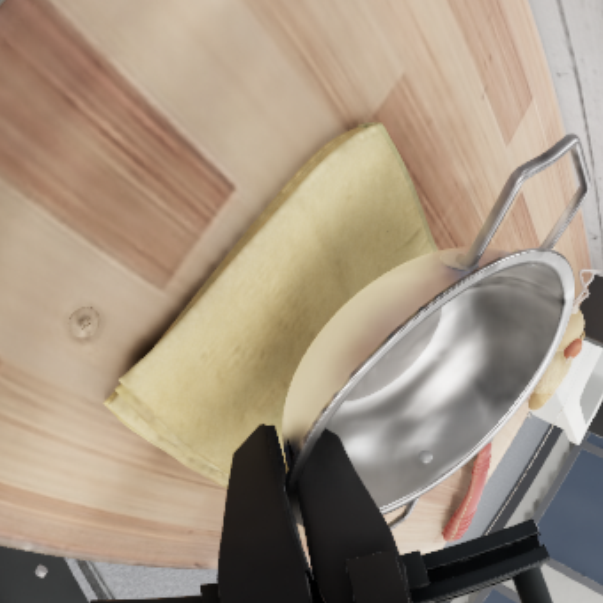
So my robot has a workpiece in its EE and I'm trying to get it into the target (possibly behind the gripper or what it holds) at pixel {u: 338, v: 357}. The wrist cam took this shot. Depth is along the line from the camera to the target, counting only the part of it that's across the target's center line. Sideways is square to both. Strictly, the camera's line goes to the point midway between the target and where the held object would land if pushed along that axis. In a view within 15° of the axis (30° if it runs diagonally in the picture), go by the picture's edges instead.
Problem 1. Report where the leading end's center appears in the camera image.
(381, 343)
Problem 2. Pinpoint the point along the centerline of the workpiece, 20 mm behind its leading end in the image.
(425, 387)
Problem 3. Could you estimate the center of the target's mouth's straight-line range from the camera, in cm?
16.0 cm
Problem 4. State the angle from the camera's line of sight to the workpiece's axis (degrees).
59
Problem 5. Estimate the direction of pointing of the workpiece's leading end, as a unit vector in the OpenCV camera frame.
[-0.53, -0.47, 0.71]
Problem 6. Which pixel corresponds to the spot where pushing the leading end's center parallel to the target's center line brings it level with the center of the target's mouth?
(356, 329)
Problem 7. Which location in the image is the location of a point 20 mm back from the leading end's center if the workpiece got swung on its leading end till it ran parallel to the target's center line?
(436, 372)
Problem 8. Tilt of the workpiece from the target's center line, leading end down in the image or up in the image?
up
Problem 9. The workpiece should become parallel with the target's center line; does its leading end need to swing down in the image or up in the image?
down
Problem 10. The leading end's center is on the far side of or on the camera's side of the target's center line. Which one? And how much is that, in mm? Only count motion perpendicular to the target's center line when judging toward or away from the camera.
0 mm
